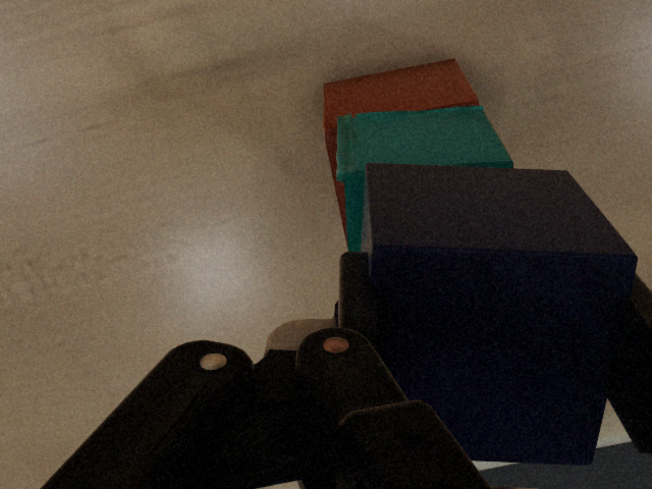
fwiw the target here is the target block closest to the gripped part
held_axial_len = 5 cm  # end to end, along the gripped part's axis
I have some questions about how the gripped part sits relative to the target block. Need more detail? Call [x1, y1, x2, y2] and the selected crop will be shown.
[252, 40, 652, 440]
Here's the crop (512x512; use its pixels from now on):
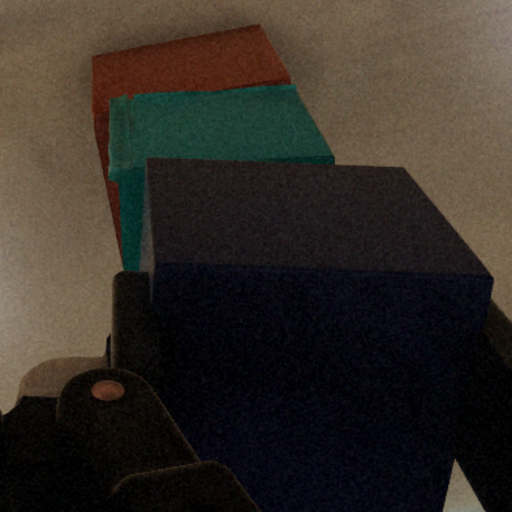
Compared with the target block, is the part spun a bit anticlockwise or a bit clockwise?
clockwise
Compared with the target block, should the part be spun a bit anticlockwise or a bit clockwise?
anticlockwise
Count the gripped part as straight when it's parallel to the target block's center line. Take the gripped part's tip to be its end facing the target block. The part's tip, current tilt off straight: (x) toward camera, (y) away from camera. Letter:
y
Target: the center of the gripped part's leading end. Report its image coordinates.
(262, 277)
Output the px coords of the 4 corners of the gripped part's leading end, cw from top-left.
(145, 155), (405, 166), (367, 387), (133, 377)
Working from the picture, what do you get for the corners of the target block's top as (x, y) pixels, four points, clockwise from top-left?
(108, 168), (336, 154), (327, 340), (121, 353)
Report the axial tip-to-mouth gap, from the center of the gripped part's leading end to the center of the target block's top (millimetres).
12.0
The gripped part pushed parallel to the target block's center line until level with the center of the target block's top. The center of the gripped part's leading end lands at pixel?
(253, 250)
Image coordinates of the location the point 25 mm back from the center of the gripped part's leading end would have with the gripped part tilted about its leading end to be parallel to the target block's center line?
(282, 345)
